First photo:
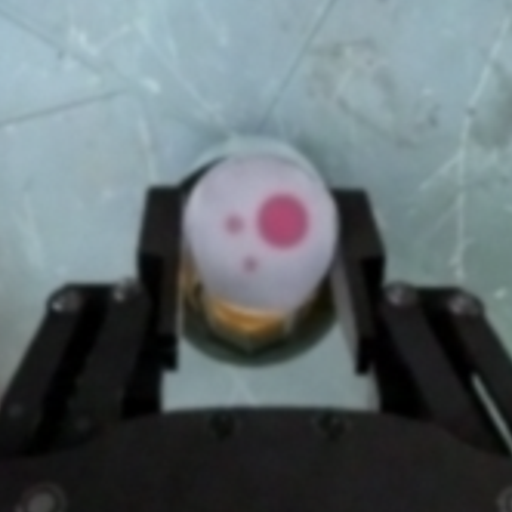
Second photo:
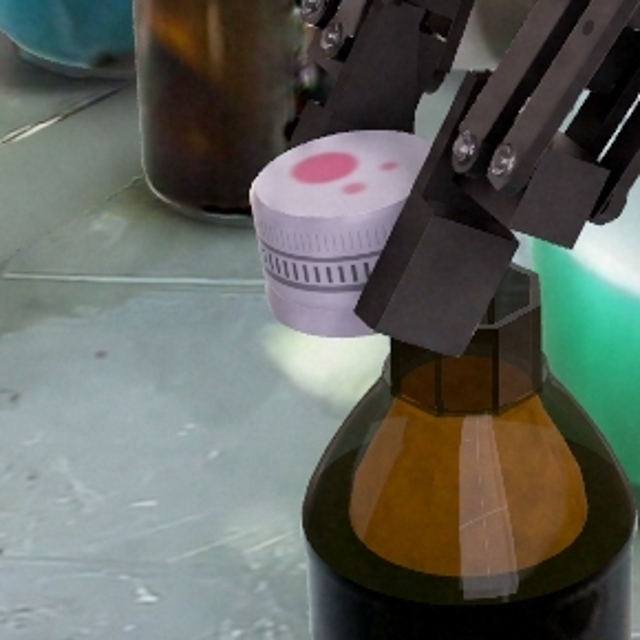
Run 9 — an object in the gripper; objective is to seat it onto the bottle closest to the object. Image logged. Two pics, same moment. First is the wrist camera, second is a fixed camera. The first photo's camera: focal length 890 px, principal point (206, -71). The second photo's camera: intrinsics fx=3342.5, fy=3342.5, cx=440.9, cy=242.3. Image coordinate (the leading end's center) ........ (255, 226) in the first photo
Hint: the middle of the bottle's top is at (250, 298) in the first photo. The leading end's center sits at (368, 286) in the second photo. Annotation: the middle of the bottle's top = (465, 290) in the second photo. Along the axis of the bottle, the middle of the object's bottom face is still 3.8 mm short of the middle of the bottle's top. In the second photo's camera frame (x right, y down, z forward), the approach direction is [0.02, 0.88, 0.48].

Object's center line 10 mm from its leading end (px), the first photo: (259, 229)
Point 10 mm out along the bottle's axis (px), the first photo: (250, 311)
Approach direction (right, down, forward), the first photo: [0.06, 0.16, 0.99]
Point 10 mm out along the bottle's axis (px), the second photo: (464, 230)
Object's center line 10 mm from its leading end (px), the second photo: (357, 225)
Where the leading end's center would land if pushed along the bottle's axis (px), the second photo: (369, 309)
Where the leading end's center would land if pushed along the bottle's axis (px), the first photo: (255, 223)
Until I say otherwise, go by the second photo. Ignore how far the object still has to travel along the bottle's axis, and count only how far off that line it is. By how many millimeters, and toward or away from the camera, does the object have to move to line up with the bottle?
4.9 mm away from the camera.
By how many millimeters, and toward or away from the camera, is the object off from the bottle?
4.9 mm toward the camera.
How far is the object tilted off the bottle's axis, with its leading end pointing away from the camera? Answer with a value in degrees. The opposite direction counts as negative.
-1
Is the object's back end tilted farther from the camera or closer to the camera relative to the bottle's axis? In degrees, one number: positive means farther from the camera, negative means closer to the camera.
1
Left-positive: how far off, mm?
13.9 mm
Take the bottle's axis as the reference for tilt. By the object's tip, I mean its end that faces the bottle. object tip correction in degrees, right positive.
-7
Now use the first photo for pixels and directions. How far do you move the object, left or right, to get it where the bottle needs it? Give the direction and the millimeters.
1.2 mm left
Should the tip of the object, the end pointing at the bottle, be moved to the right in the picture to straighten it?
Yes
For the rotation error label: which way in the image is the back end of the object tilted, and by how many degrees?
Right, 4°
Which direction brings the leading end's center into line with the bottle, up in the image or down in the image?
Down
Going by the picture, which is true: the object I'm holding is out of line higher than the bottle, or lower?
higher
